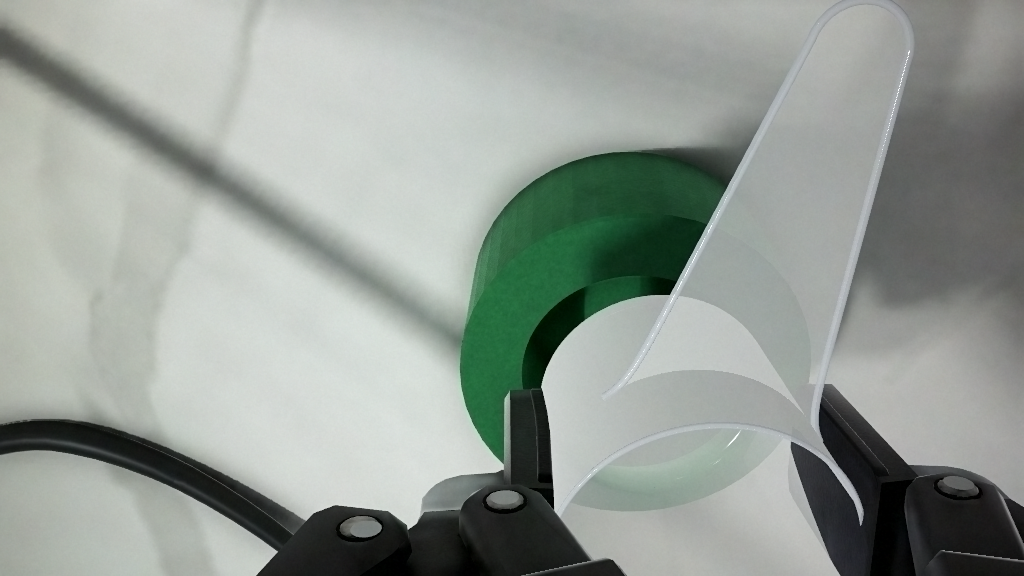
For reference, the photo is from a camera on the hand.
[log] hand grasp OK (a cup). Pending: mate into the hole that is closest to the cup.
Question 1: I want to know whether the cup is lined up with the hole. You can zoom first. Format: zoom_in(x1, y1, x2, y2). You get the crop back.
zoom_in(400, 46, 930, 576)
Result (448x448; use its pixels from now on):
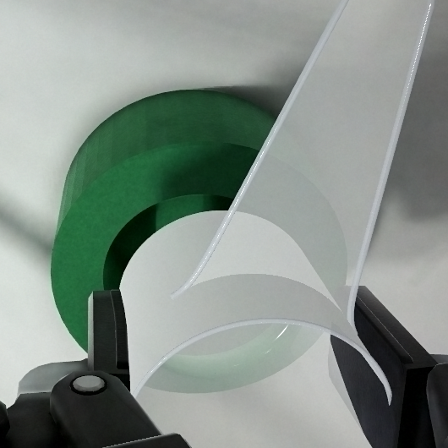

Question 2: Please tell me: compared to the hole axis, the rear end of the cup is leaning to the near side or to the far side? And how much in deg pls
near side, 1 deg

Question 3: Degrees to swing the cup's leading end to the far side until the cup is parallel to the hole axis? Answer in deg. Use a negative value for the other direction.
-1

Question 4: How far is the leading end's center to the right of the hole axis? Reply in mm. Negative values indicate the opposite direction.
3.2

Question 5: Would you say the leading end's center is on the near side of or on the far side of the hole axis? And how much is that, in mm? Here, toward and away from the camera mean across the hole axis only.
near side, 4.3 mm

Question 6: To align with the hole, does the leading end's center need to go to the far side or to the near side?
far side

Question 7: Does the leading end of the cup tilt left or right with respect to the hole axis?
left
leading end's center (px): [213, 292]
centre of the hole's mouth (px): [197, 279]
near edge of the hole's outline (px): [184, 195]
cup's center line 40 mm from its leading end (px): [248, 405]
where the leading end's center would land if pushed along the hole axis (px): [208, 262]
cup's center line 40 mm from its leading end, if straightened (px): [233, 410]
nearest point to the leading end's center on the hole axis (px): [201, 309]
